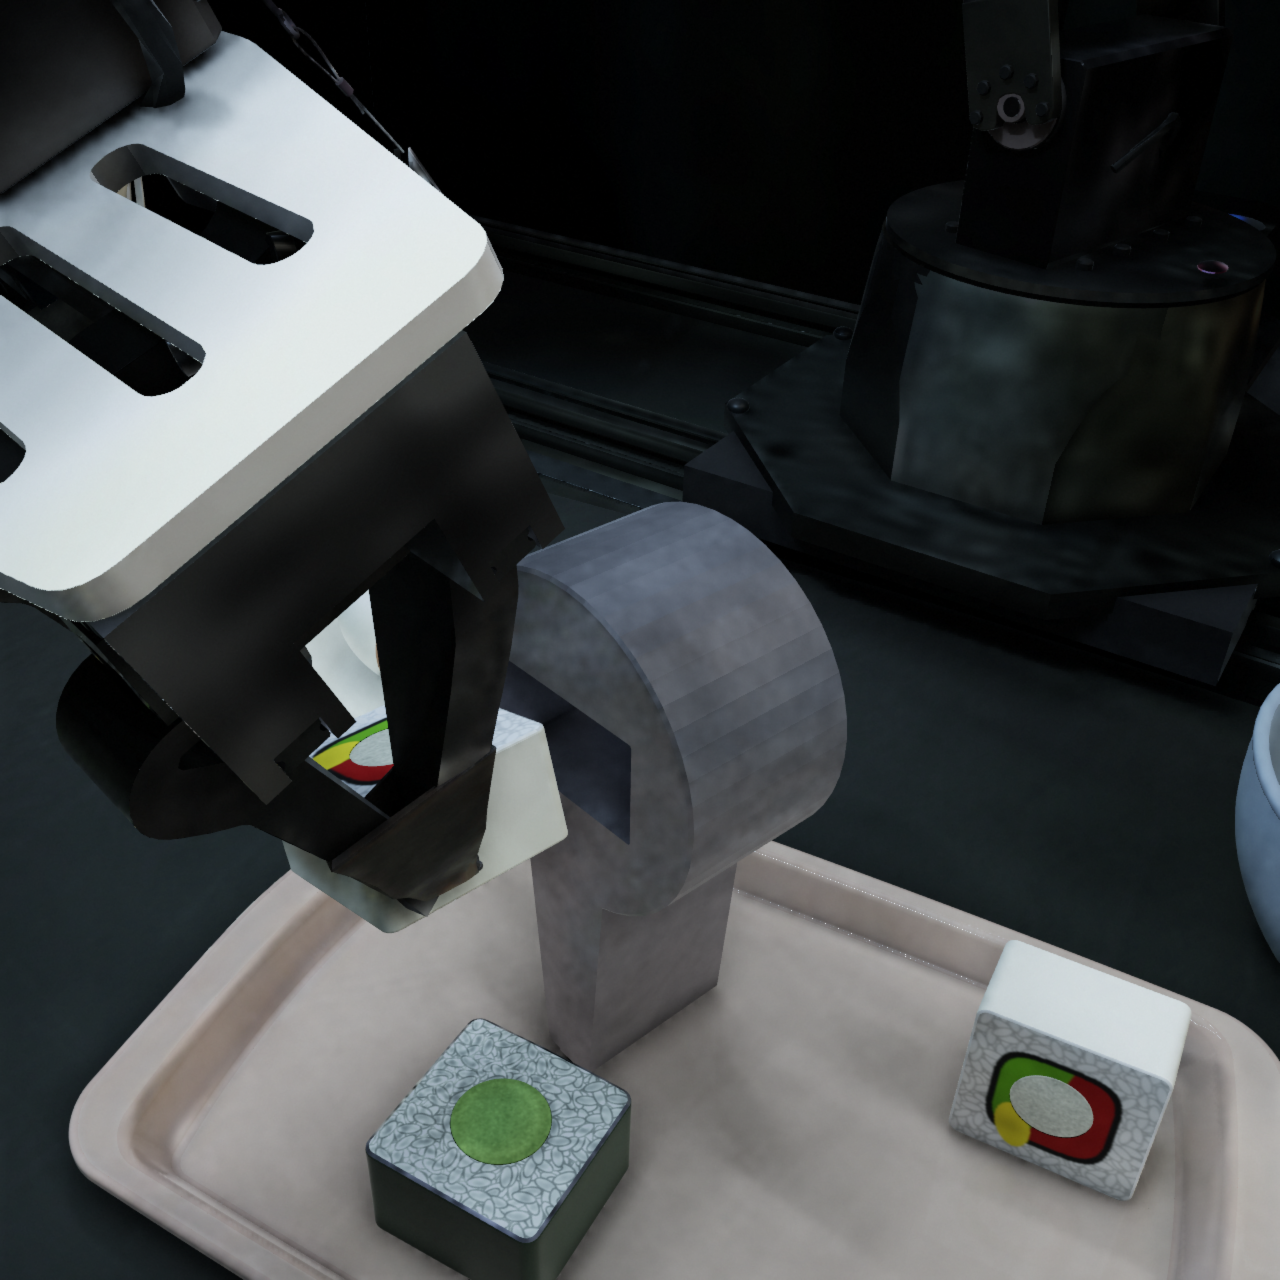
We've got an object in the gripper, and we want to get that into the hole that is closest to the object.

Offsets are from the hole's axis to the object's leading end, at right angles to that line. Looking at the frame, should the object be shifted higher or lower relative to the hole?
Lower

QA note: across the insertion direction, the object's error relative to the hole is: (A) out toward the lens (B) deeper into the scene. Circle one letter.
B

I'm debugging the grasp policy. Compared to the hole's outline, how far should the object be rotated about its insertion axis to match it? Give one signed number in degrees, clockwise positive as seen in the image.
16°
